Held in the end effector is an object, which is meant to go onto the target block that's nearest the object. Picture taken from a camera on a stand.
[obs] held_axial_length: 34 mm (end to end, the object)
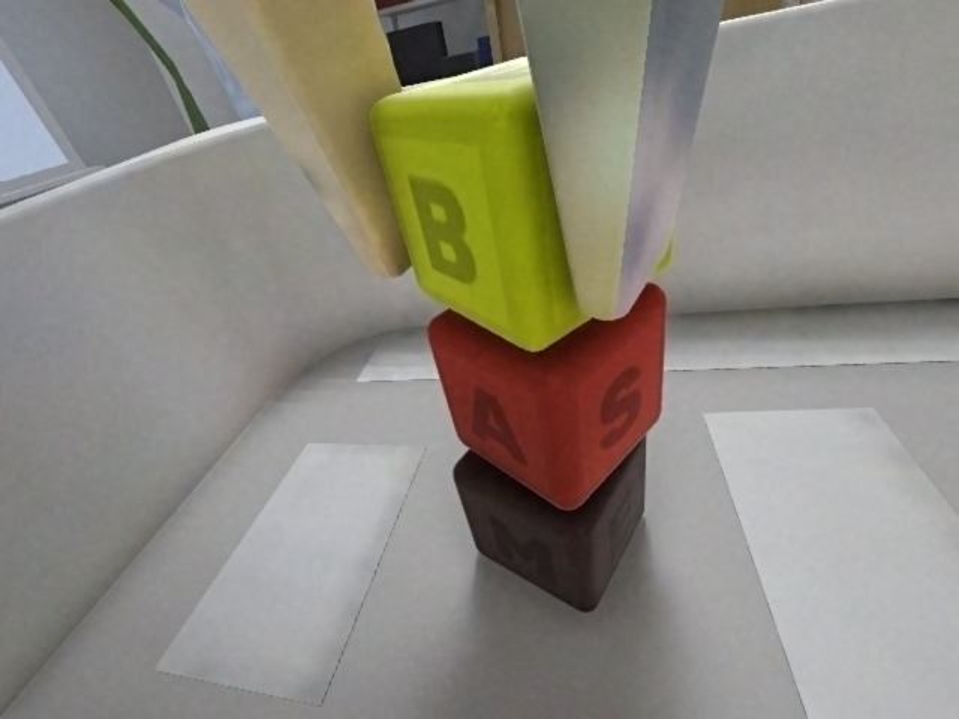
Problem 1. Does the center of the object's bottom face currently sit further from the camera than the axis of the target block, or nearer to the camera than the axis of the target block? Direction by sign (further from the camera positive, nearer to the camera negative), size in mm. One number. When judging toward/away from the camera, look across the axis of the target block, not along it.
1.0
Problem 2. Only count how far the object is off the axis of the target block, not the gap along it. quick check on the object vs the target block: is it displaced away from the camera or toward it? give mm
away from the camera, 1.0 mm
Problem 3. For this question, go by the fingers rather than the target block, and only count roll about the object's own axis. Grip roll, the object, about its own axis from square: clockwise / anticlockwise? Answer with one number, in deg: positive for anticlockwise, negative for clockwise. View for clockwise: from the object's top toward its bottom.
-16
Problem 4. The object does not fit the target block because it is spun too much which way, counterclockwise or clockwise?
clockwise
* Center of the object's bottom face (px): [539, 285]
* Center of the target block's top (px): [540, 301]
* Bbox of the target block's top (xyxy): [422, 253, 666, 375]
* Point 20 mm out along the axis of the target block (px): [526, 193]
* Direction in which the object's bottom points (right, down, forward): [0.18, 0.79, 0.59]
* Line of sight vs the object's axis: 62°
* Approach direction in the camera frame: [0.19, 0.80, 0.57]
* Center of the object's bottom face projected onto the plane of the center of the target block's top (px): [541, 298]
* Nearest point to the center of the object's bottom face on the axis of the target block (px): [539, 288]
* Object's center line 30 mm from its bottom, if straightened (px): [516, 104]
